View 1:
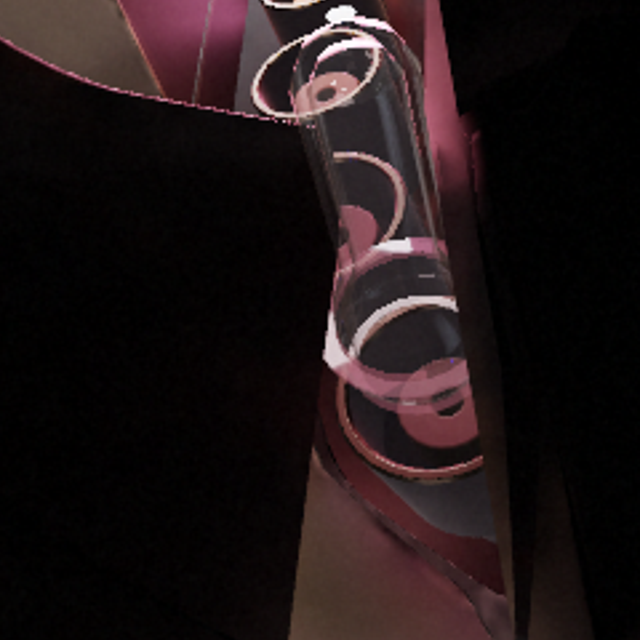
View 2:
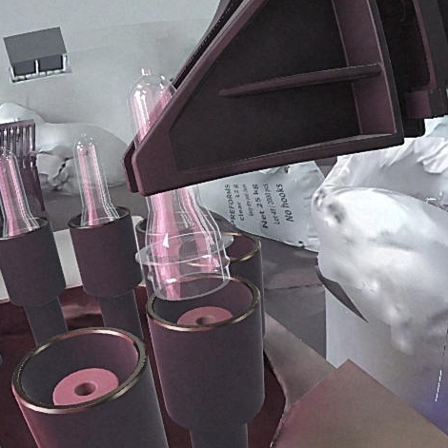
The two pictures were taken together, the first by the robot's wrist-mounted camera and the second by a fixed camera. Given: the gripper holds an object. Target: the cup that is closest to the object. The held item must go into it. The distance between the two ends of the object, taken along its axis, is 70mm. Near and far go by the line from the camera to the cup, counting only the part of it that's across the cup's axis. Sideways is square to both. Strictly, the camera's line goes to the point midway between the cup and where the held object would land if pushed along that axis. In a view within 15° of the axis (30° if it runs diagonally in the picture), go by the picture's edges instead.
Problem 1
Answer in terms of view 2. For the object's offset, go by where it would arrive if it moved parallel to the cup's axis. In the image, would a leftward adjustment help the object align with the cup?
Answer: No
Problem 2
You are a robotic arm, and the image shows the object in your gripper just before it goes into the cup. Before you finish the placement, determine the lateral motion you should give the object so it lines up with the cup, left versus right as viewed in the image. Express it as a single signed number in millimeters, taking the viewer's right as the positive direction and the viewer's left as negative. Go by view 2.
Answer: +2.8 mm
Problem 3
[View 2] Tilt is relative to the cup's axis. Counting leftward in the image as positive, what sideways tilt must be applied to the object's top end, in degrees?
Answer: -4°
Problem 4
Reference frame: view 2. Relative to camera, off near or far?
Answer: Near
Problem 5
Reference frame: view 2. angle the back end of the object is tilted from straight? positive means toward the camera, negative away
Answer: -7°
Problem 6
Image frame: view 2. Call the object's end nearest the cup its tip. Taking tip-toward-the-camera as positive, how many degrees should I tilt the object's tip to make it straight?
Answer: -7 degrees
